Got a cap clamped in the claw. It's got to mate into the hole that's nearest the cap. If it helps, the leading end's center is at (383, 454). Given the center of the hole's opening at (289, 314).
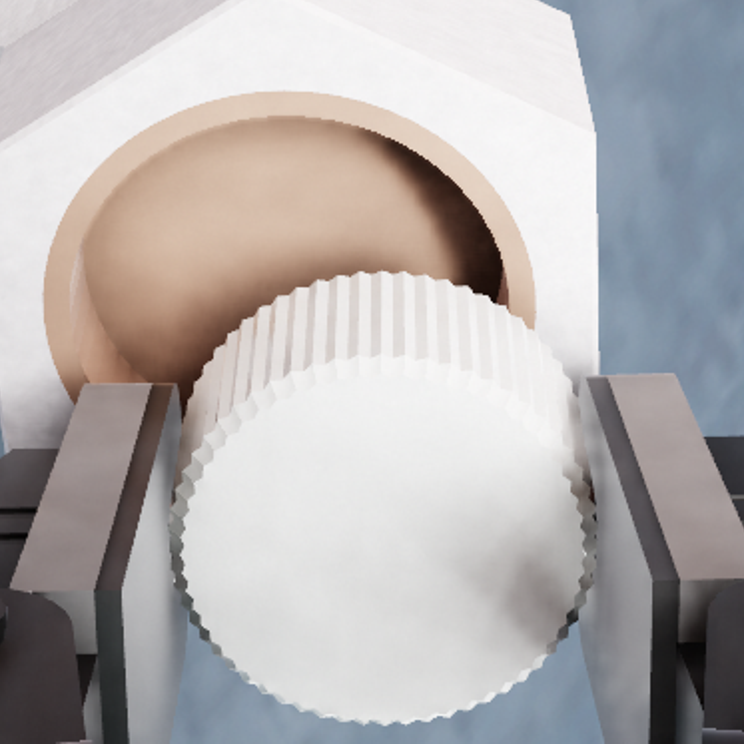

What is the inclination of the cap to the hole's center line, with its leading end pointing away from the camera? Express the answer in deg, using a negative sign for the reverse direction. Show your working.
If it were straight, the cap would be seen about 34° from end-on
It's seen about 30° from end-on
Its rear end leans 34 - 30 = 4° towards the camera, so its leading end points away from the camera
So: 4

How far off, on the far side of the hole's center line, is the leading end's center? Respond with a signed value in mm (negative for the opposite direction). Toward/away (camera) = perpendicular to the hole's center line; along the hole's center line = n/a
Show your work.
Leading end at (383, 454), hole at (289, 314)
Gap along the axis ≈ 2.3 mm
Pushed straight in, it lands at (383, 437)
Its miss has a component of 120.8 px away from the camera
Scale that way ≈ 11.16 px/mm
Offset = 120.8 / 11.16 = 10.8 mm
So: 10.8
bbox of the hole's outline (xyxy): [70, 117, 509, 494]
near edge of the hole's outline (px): (292, 115)
